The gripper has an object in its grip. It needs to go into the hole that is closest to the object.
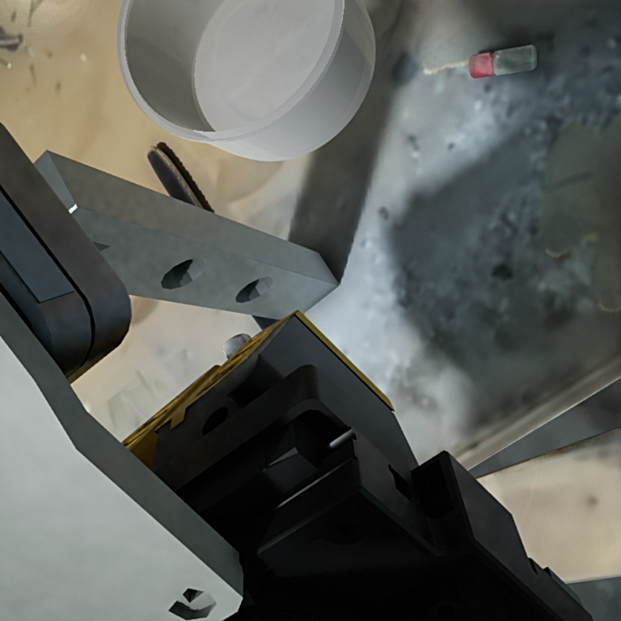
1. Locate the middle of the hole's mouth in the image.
[183, 273]

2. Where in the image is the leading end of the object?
[235, 340]

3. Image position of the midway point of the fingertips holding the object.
[247, 362]

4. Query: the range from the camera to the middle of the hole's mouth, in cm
21.4 cm

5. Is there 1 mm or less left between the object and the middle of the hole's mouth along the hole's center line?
No

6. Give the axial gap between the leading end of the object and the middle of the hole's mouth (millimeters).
25.0 mm

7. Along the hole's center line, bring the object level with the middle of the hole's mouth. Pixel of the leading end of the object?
[193, 267]

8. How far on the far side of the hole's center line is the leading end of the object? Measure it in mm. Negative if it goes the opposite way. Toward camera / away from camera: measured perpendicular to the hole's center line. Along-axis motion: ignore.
-0.5
